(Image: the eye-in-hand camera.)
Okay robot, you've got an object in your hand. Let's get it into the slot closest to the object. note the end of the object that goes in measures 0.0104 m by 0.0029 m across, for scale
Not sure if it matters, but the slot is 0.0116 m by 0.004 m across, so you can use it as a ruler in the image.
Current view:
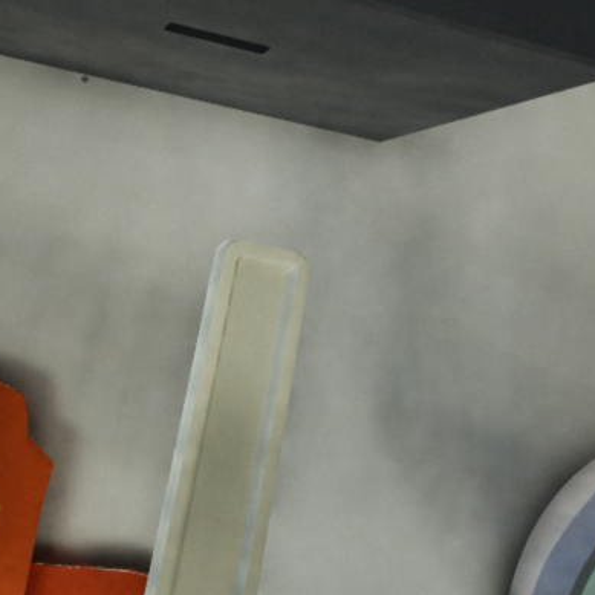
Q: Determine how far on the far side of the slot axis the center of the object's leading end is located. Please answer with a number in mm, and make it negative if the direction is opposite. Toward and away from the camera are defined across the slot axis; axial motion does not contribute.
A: -5.7

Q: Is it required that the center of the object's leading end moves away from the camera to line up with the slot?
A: yes
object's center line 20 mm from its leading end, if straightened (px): (229,451)
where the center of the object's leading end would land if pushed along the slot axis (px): (302,41)
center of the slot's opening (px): (217,38)

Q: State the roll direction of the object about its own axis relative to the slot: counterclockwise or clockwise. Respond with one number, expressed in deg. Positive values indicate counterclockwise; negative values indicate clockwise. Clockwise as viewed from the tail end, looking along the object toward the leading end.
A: -6
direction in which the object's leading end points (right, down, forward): [0.17, -0.95, 0.25]

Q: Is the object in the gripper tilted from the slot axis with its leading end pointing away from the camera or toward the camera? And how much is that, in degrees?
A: away, 3 degrees

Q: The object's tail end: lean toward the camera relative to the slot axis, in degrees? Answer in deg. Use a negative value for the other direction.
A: 3
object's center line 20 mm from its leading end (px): (227,452)

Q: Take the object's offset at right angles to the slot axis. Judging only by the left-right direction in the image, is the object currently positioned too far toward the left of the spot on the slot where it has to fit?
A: No

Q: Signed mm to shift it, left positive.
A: 8.9 mm
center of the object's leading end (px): (265,246)
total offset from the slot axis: 10.6 mm
